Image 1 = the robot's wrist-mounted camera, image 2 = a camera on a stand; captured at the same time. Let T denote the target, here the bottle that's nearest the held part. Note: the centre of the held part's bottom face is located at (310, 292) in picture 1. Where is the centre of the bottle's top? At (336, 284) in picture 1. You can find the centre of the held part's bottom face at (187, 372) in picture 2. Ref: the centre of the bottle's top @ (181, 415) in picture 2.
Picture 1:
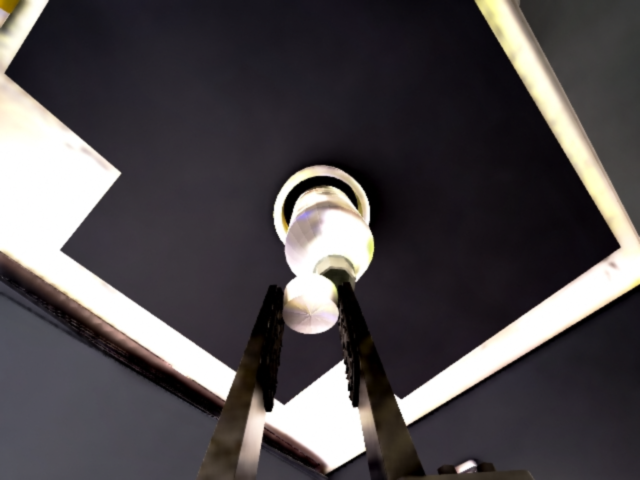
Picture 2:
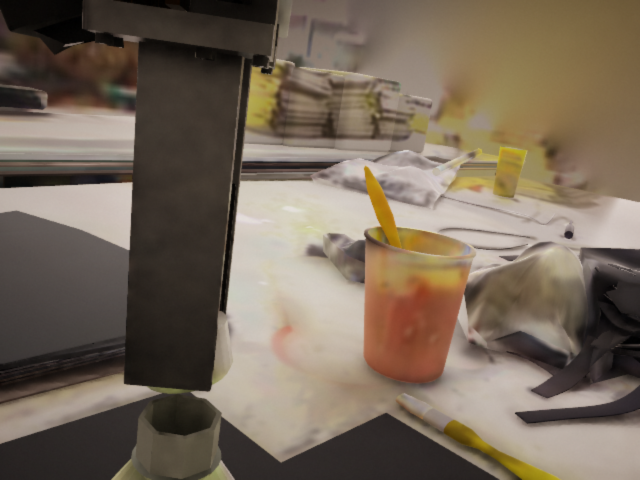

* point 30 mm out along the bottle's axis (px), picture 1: (341, 316)
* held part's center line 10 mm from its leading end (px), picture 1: (310, 305)
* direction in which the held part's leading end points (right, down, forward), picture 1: [-0.02, -0.52, 0.85]
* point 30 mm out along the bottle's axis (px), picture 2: (190, 319)
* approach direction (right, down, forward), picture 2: [-0.14, 0.96, 0.24]
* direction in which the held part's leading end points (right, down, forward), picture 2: [0.06, 0.97, 0.24]
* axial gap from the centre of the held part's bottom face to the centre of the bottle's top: 6.0 mm
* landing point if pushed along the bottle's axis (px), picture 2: (185, 389)
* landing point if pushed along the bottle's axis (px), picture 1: (310, 286)

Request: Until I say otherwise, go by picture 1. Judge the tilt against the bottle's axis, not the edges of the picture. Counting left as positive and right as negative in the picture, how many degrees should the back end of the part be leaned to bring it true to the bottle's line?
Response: -2°

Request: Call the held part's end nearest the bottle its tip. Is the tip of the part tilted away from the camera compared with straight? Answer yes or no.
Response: no

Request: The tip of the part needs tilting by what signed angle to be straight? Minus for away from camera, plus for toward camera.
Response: -12°

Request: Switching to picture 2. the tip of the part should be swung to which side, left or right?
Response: left

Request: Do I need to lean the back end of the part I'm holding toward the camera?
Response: Yes.

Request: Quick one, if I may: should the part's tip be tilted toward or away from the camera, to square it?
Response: Away
